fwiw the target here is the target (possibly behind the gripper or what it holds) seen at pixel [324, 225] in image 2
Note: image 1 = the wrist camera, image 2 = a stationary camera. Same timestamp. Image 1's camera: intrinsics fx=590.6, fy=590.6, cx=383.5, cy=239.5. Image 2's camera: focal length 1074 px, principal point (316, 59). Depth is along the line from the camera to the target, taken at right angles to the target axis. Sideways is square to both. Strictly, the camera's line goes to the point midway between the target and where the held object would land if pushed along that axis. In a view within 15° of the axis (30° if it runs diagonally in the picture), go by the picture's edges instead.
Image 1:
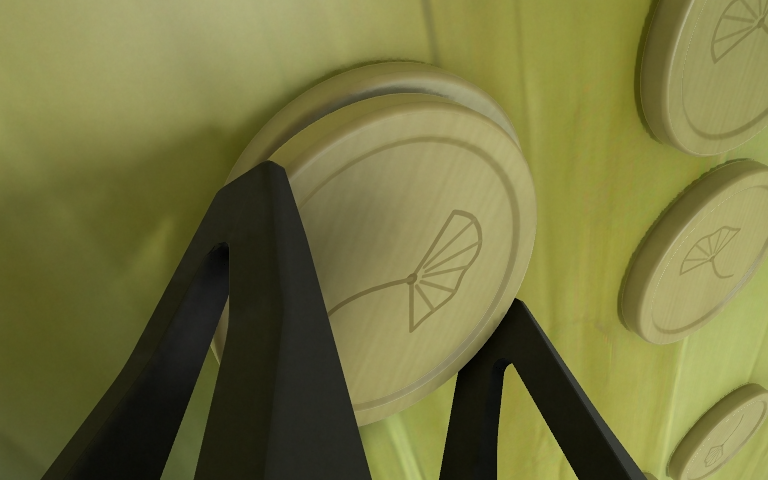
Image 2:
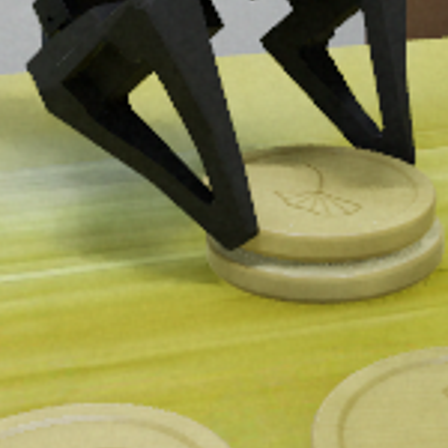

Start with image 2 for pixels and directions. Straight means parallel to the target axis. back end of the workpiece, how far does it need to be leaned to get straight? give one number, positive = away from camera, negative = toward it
+2°
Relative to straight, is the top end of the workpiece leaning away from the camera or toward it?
It leans 2 degrees toward the camera.
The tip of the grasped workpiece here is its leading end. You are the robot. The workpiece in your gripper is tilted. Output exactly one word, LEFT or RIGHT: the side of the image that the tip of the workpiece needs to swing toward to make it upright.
RIGHT
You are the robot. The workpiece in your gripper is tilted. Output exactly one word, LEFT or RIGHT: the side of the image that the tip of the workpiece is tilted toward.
LEFT
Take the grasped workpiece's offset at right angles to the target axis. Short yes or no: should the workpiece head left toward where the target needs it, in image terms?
No
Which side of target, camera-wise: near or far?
Far.
